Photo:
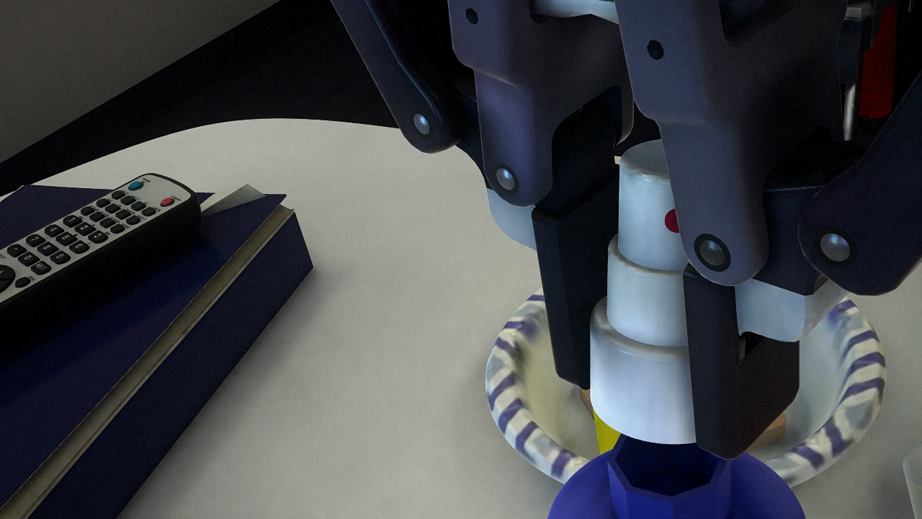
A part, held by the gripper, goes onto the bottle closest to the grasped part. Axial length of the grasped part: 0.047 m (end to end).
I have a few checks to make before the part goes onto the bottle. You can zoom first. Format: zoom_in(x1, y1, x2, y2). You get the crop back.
zoom_in(432, 29, 922, 519)
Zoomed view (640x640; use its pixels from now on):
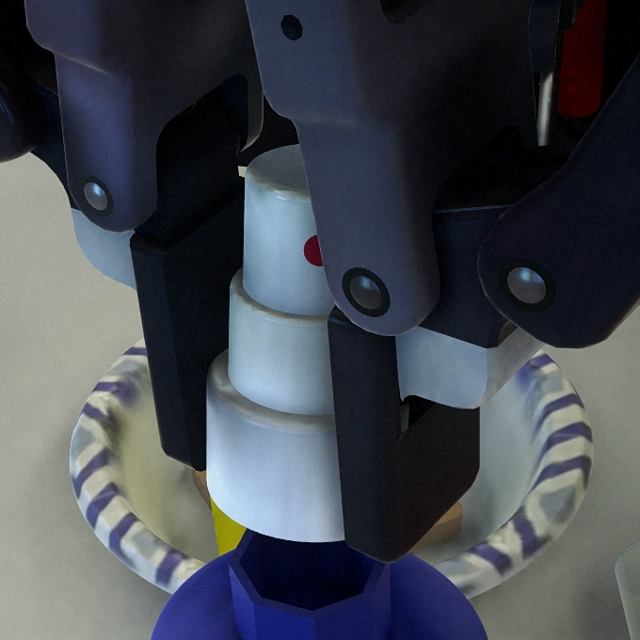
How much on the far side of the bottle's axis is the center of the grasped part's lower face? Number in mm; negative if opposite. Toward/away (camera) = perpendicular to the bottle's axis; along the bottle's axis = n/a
2
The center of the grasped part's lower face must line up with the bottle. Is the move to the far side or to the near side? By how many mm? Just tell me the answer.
2 mm to the near side
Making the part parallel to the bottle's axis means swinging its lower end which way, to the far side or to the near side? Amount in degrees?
8° to the far side
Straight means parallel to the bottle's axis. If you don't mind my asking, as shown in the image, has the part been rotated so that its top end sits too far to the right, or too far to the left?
Its top end sits 5° too far to the right.
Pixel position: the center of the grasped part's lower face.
(307, 482)
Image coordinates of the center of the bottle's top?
(307, 558)
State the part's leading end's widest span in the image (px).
204
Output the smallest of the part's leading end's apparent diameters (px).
115
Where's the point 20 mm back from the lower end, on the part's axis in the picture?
(310, 356)
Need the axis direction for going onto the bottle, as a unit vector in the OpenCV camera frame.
[0.17, 0.82, 0.55]
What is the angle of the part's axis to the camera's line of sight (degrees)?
55
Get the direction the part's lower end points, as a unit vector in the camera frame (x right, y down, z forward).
[0.07, 0.89, 0.46]
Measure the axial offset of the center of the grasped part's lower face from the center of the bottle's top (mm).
13
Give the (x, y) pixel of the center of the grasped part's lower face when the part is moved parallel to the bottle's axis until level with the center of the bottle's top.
(312, 549)
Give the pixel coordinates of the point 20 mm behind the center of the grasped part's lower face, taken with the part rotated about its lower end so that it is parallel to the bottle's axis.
(297, 368)
